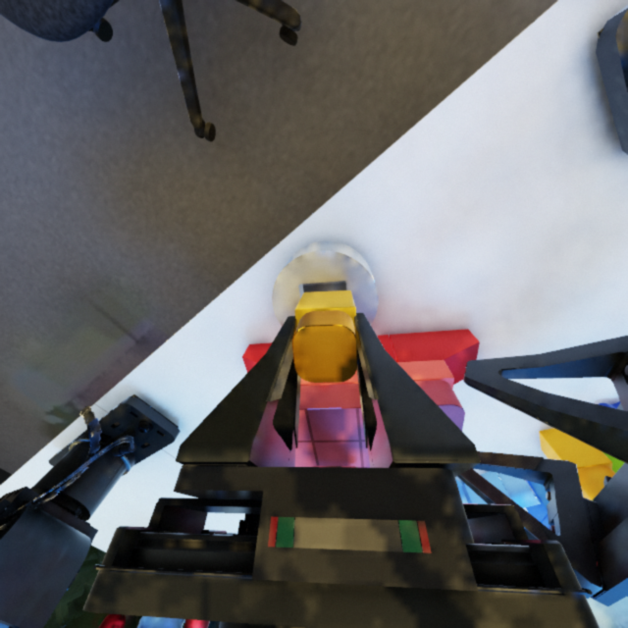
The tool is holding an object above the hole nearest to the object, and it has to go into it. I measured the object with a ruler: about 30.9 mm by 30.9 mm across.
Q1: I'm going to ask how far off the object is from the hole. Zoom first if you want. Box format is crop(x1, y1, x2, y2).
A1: crop(250, 250, 420, 420)
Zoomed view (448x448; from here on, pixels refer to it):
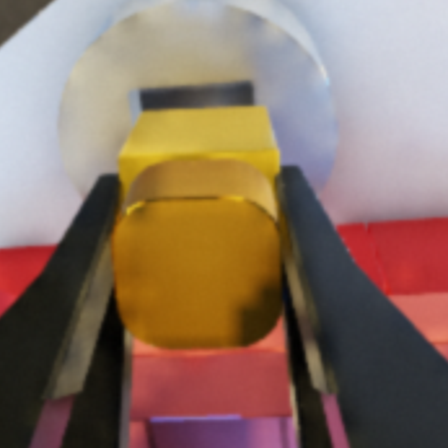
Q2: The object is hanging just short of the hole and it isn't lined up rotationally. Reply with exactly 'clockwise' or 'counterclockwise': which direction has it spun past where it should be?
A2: clockwise
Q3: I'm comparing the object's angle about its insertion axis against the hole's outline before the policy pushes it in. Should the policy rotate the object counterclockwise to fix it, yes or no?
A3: Yes.
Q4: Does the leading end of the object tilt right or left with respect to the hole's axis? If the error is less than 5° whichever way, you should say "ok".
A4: ok
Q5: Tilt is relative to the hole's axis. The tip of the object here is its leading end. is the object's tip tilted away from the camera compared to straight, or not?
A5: yes
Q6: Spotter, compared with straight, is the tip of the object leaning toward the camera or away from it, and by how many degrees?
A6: Away from the camera, 9°
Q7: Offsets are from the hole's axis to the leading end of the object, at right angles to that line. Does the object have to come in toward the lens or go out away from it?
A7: in
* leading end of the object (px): [205, 168]
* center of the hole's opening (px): [195, 142]
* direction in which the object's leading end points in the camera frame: [0.08, -0.31, 0.95]
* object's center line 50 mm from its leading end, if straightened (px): [194, 293]
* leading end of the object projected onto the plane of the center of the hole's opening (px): [207, 152]
